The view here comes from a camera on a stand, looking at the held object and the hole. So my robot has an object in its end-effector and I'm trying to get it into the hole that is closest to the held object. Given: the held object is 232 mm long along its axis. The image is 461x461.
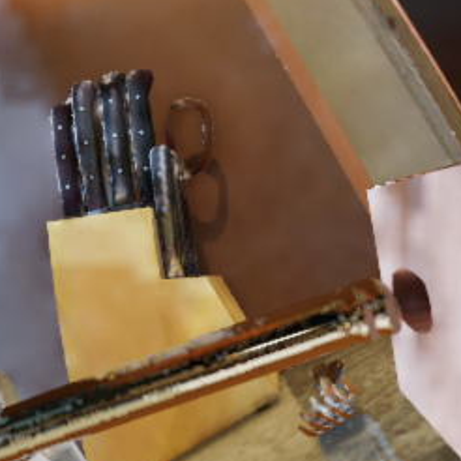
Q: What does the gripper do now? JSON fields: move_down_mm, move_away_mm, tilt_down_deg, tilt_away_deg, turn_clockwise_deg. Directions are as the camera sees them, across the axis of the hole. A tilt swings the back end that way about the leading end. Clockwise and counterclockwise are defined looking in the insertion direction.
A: {"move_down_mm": 0.4, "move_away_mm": -0.2, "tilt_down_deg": -7, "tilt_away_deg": 5, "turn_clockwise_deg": 0}
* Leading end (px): (387, 301)
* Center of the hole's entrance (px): (410, 300)
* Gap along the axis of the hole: 3.4 mm
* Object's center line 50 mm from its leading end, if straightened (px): (67, 368)
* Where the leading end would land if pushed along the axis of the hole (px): (409, 297)
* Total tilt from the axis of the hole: 9°
